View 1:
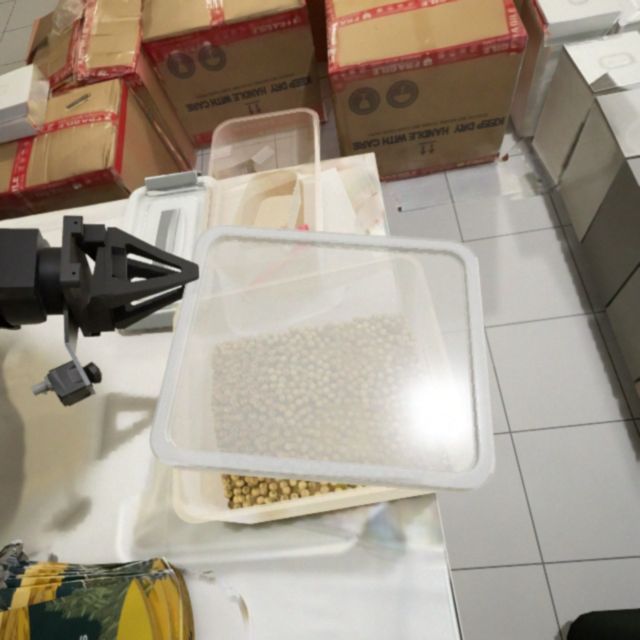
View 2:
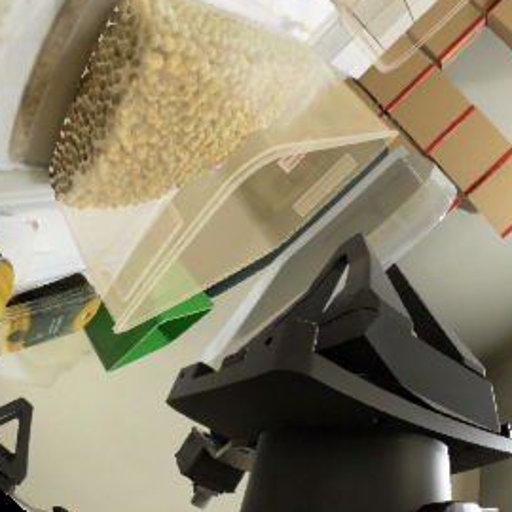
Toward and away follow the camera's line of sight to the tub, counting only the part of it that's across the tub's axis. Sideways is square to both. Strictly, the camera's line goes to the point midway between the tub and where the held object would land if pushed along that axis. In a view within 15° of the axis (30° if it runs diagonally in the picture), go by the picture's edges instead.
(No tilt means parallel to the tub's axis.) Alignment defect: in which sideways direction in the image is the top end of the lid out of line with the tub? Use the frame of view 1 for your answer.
Right
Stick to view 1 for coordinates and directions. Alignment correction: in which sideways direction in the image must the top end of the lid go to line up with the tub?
Left
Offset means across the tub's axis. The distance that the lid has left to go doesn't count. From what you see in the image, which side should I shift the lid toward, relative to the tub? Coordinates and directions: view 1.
The left
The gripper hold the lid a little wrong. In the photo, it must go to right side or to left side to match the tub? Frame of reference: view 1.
Left side
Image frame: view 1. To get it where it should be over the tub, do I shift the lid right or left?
left
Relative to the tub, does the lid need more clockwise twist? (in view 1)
No.
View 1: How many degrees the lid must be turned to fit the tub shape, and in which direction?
13° counterclockwise
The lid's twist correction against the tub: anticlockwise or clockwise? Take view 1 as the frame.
The twist correction is anticlockwise.
